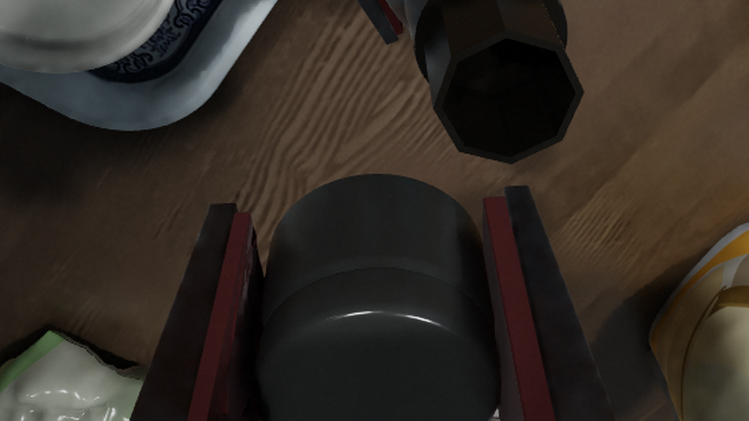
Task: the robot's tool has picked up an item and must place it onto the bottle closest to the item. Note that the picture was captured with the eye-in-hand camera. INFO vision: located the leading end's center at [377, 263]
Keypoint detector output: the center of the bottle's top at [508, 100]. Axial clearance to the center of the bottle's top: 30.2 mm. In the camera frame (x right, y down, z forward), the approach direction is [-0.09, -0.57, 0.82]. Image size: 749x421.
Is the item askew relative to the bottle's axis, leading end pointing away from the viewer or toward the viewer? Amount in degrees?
0°

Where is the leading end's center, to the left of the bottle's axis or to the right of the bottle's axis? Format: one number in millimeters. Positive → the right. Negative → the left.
-24.2

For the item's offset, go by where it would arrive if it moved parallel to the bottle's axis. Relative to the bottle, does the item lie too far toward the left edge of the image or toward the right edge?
It lies too far toward the left edge.

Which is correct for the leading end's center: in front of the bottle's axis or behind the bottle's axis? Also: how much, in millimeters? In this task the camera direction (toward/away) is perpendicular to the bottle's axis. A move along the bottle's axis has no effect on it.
behind, 6.5 mm

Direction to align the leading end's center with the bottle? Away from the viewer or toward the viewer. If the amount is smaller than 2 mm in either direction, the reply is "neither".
toward

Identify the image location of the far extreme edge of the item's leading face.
[394, 340]

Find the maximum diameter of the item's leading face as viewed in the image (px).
215 px

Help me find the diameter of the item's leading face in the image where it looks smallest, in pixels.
167 px

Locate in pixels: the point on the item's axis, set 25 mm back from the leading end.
[378, 391]

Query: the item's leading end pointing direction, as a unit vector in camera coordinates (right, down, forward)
[-0.08, -0.57, 0.82]

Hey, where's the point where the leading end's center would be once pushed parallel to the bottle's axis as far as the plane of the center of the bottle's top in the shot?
[374, 154]

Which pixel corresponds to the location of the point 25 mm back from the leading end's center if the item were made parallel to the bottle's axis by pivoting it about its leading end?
[380, 392]
